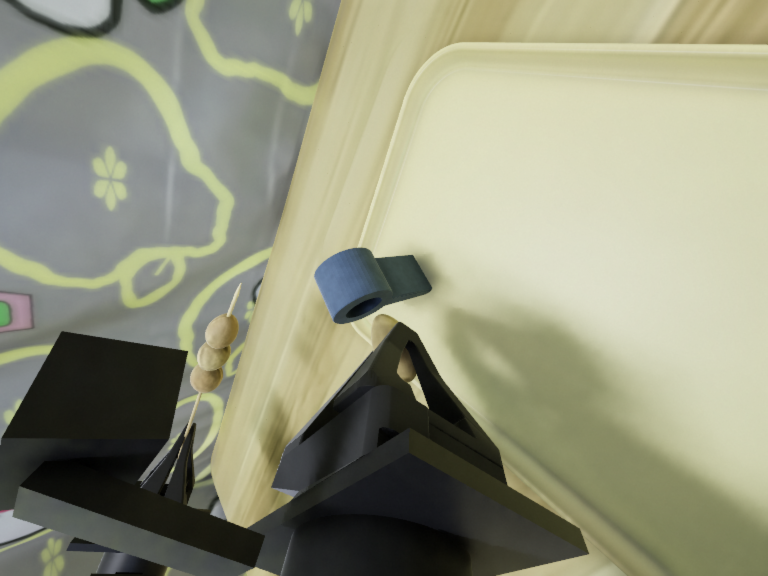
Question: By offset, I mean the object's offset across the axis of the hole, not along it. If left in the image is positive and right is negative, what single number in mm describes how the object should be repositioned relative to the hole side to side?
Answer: +5.9 mm

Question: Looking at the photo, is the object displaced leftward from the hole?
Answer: No

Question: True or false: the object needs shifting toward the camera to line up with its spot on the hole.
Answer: False
